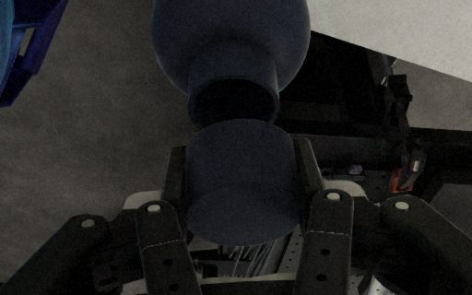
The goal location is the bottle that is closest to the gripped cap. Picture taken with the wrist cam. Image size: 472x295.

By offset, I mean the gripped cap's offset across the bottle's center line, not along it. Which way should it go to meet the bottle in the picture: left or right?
Left
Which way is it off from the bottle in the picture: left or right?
Right
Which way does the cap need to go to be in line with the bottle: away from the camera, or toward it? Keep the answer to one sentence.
It needs to go toward the camera.
